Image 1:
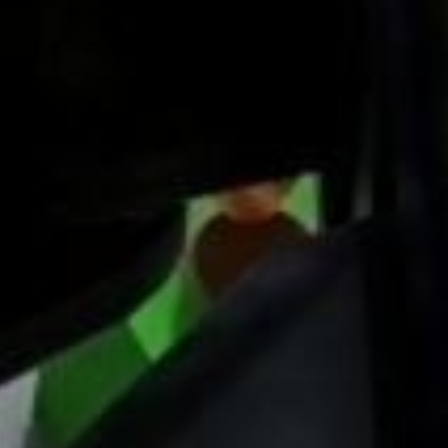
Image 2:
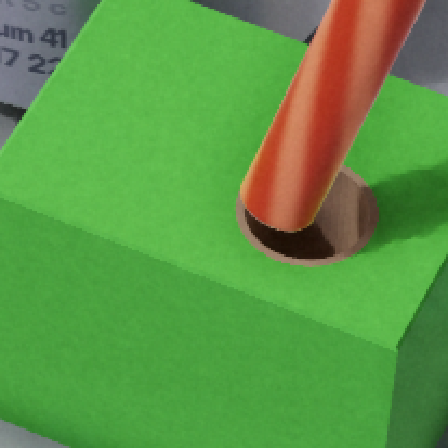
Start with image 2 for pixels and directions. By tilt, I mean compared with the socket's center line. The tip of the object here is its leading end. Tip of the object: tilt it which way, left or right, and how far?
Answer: 18° to the right
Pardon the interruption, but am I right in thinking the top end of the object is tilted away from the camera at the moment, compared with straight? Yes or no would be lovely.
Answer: Yes
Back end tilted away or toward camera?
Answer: away
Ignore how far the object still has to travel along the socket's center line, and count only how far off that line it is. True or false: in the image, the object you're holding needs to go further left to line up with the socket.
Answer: False
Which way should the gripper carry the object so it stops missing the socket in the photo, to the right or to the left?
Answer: It should carry it to the right.
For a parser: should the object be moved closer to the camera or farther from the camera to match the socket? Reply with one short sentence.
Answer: It should be moved farther from the camera.
